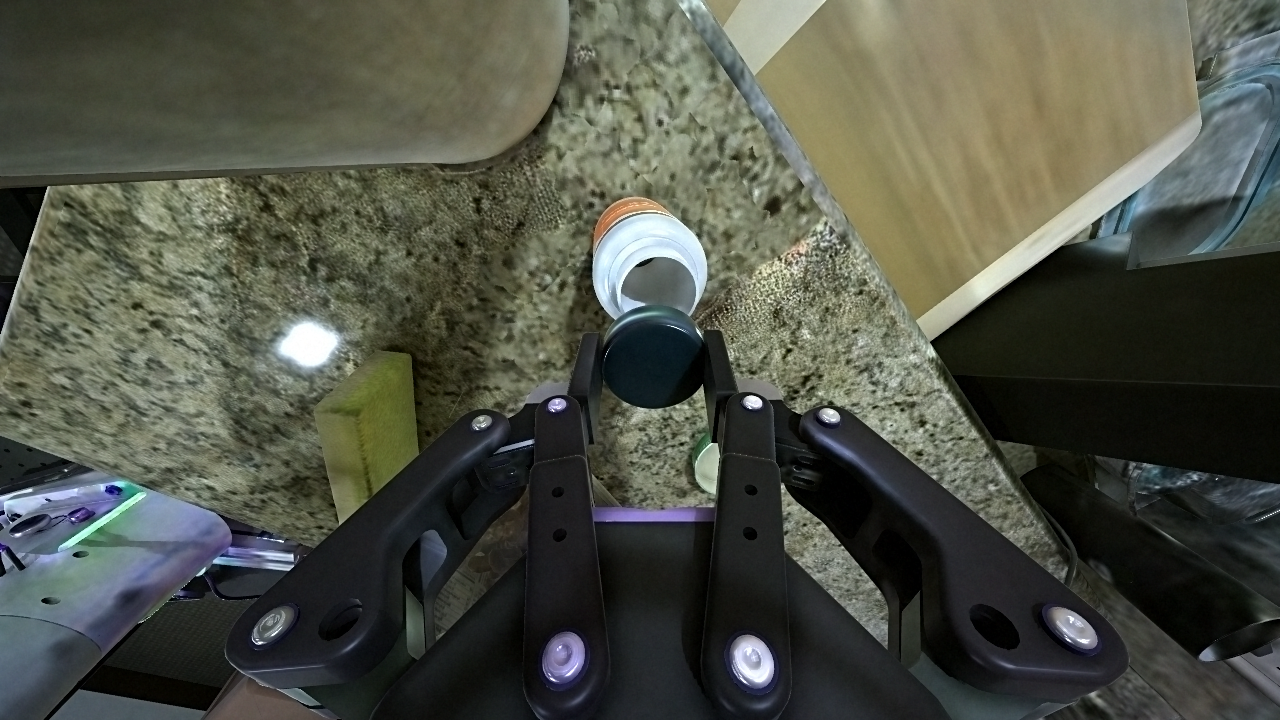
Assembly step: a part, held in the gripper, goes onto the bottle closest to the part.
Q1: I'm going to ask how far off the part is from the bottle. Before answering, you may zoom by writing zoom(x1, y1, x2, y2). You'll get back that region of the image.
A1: zoom(480, 210, 790, 520)
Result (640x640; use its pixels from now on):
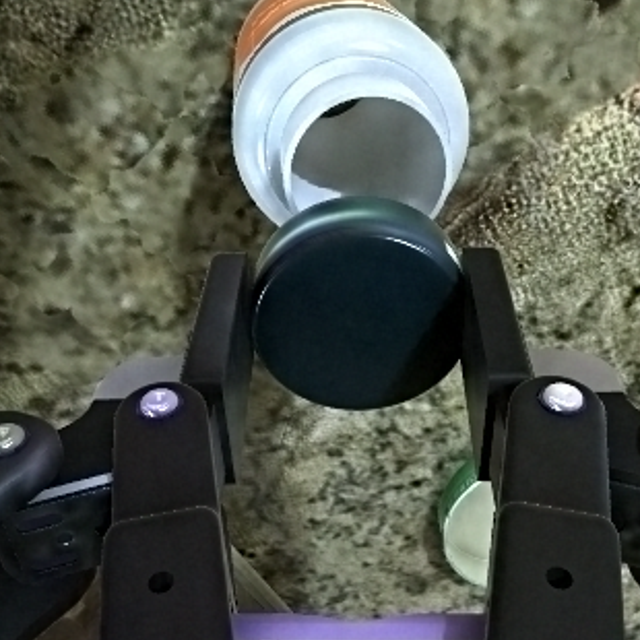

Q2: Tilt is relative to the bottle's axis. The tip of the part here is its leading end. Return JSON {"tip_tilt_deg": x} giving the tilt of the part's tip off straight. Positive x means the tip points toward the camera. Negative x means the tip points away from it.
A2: {"tip_tilt_deg": 3}

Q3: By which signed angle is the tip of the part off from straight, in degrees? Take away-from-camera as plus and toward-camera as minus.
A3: -3°

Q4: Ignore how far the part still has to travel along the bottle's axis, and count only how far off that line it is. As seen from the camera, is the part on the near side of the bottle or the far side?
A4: far

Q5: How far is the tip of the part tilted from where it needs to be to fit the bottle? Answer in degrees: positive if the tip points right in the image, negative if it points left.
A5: +7°

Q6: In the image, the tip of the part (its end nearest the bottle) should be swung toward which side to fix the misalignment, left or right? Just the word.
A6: left
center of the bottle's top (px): (368, 175)
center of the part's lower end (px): (358, 289)
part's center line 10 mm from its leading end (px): (360, 319)
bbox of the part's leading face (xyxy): [253, 194, 463, 370]
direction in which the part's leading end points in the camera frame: [-0.01, -0.56, 0.83]
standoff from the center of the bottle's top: 5 mm
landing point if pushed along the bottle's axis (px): (354, 277)
